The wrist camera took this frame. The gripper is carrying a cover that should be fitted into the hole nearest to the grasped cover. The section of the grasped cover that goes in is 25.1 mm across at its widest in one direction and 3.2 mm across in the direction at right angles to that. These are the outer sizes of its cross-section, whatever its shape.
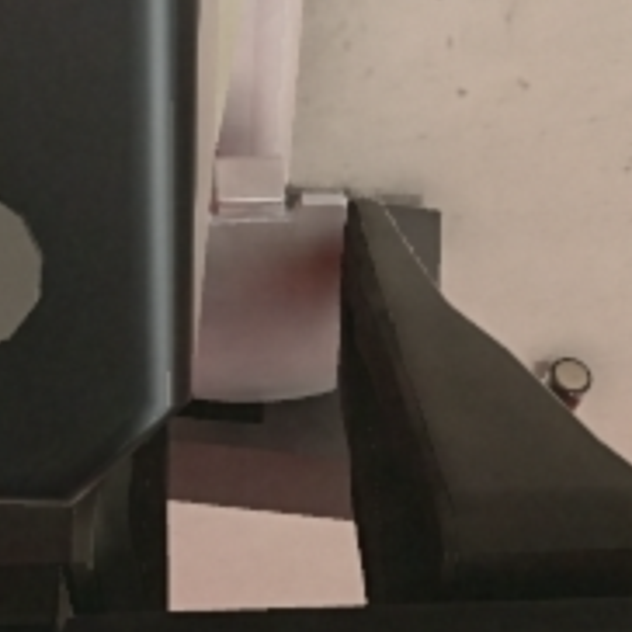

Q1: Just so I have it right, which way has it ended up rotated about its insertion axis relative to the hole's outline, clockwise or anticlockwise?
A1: Anticlockwise
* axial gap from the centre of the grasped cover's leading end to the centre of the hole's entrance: 1.3 mm
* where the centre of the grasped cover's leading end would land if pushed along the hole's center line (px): [262, 398]
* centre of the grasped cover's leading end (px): [262, 395]
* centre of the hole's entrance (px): [184, 402]
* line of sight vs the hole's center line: 31°

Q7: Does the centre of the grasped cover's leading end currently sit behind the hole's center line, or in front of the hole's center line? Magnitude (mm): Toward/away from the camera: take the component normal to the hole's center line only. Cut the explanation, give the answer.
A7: 1.7 mm behind

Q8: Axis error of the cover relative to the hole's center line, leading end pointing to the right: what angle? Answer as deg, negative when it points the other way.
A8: +4

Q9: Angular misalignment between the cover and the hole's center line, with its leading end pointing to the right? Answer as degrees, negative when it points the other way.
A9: +4
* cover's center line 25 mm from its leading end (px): [258, 328]

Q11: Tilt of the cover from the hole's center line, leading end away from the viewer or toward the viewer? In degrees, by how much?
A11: 7° away

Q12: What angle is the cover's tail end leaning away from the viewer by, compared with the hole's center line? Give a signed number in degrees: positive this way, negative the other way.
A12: -7
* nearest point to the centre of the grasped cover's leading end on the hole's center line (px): [184, 398]
